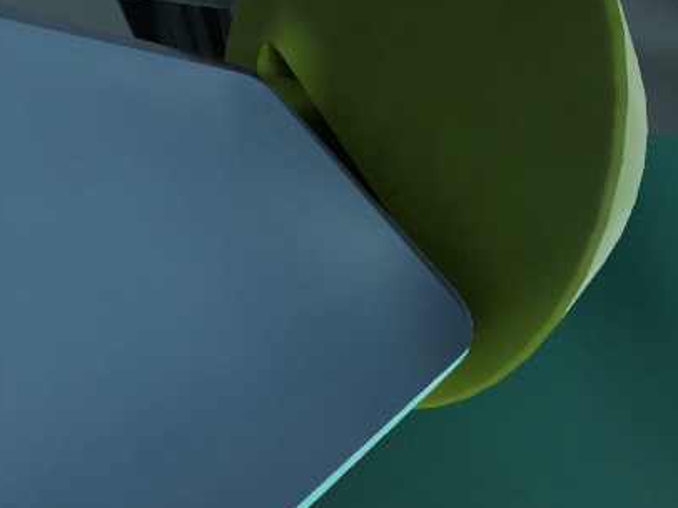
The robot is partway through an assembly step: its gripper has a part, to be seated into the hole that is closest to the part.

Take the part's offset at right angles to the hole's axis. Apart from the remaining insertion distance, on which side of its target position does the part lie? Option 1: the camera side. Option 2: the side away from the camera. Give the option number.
1

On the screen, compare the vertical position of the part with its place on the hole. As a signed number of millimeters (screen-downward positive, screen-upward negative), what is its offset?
+6.6 mm

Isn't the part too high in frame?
No

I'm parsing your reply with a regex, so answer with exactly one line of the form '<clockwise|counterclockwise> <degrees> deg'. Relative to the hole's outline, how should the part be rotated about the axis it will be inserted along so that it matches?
clockwise 8 deg

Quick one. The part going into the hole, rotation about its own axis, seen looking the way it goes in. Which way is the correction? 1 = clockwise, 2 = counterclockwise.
1
